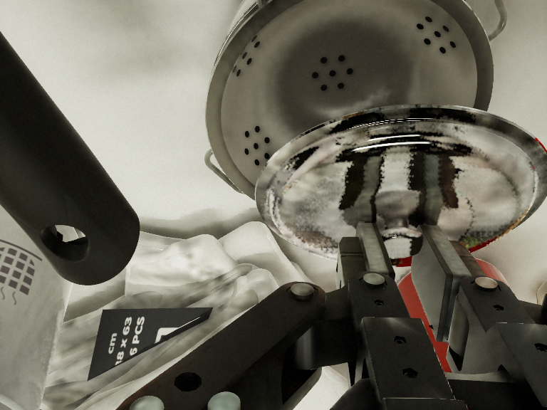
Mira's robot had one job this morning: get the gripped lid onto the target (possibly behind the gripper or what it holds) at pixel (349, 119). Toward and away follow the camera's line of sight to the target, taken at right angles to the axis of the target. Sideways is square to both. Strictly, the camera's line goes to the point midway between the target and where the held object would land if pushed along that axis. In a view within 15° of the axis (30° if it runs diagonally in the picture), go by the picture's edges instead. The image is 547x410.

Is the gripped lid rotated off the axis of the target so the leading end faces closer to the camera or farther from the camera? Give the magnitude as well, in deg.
11° closer
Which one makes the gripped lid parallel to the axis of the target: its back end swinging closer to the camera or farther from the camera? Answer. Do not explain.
closer
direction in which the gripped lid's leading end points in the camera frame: [0.05, -0.85, 0.52]
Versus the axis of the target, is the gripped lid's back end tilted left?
yes
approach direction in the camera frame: [-0.09, -0.68, 0.72]
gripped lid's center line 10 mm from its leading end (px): (396, 226)
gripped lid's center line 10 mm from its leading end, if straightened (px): (402, 221)
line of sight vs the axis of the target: 36°
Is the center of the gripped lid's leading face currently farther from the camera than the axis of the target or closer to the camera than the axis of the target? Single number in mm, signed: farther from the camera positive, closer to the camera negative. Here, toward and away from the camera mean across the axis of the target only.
+23.5
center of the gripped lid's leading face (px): (394, 200)
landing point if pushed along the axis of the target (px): (378, 161)
